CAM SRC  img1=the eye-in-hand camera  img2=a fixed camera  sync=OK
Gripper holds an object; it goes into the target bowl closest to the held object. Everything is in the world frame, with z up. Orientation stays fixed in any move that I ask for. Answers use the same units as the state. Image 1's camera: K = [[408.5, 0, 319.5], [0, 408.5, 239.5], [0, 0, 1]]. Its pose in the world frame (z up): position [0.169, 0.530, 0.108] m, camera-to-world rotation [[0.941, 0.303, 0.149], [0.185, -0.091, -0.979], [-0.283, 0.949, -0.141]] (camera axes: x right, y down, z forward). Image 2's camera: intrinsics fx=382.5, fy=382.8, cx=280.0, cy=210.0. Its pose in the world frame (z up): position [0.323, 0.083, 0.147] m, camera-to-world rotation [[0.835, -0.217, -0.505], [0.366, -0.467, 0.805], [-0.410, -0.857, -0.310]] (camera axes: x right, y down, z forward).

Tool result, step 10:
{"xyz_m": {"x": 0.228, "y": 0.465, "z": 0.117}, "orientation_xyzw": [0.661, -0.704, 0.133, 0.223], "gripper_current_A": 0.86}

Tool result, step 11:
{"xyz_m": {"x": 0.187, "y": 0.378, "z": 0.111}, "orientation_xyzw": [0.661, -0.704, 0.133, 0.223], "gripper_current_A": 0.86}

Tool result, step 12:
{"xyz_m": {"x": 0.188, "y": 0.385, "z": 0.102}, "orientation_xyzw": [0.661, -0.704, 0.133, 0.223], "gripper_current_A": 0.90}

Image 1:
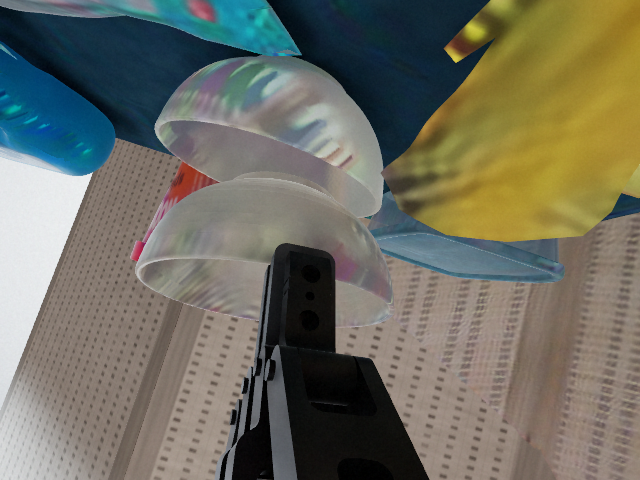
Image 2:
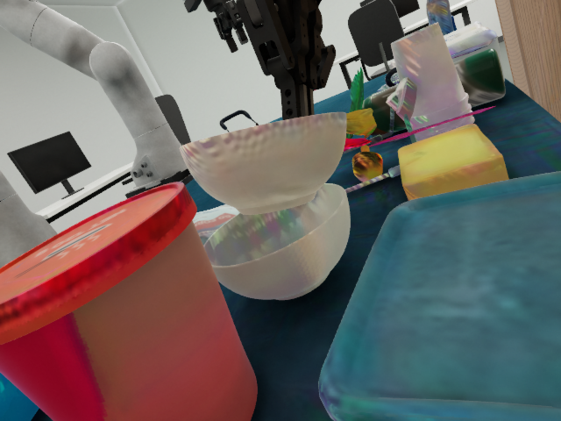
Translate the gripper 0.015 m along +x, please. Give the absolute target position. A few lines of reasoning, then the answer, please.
Now at {"x": 0.188, "y": 0.385, "z": 0.102}
Move by {"x": 0.015, "y": 0.000, "z": 0.000}
x: 0.188 + 0.015 = 0.203
y: 0.385 + 0.000 = 0.385
z: 0.102 + 0.000 = 0.102
Final answer: {"x": 0.203, "y": 0.385, "z": 0.102}
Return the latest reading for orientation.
[0.661, -0.704, 0.133, 0.223]
